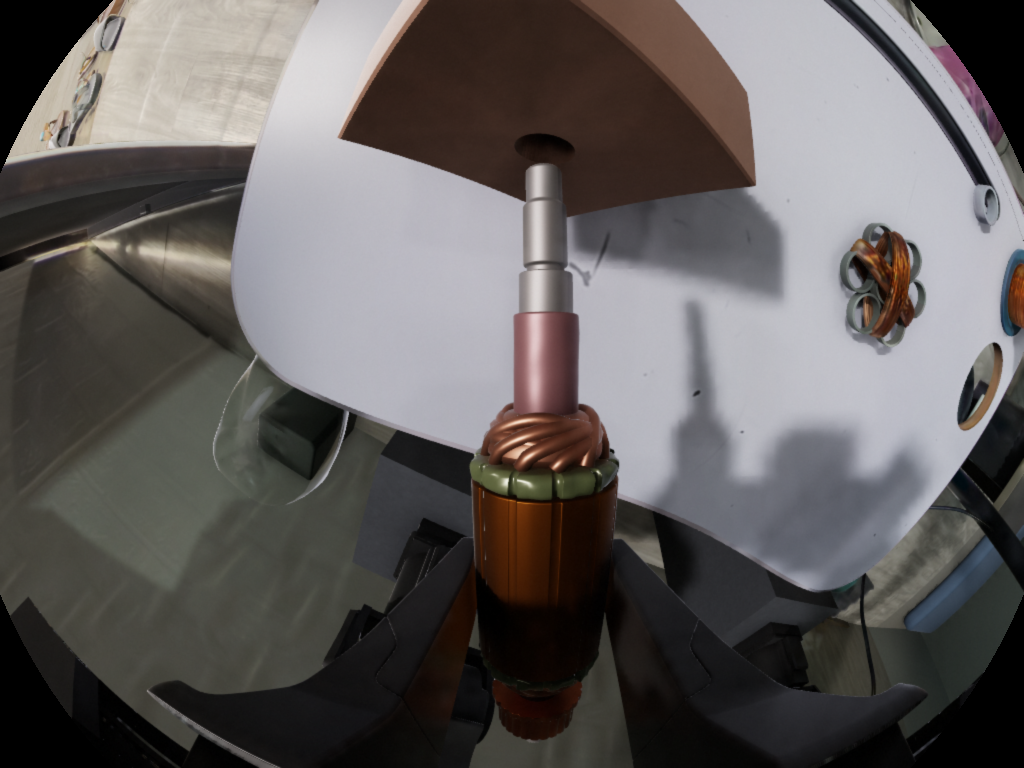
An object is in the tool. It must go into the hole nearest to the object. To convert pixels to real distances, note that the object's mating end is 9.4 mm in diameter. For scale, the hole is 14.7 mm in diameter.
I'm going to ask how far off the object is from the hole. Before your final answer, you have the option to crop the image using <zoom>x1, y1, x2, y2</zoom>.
<zoom>400, 40, 730, 370</zoom>
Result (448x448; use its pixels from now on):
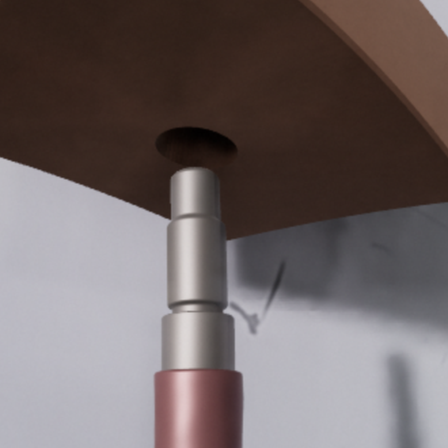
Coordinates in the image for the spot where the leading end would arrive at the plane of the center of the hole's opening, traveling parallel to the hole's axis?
(200, 136)
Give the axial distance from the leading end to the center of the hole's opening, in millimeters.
8 mm
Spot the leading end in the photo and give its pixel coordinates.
(194, 175)
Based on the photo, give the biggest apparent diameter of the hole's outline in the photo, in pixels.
84 px
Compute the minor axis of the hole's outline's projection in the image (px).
40 px
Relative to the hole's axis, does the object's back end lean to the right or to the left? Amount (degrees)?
Right, 9°
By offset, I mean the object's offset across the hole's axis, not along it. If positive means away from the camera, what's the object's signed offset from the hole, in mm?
-5 mm
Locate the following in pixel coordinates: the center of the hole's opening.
(196, 148)
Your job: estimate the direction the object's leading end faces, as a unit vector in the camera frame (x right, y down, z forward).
[0.00, -1.00, -0.10]
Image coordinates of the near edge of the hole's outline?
(199, 127)
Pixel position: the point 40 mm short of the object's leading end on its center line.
(198, 417)
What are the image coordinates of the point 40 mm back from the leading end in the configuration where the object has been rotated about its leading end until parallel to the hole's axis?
(159, 414)
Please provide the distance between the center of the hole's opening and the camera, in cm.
9.7 cm
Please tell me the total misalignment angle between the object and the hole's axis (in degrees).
9°
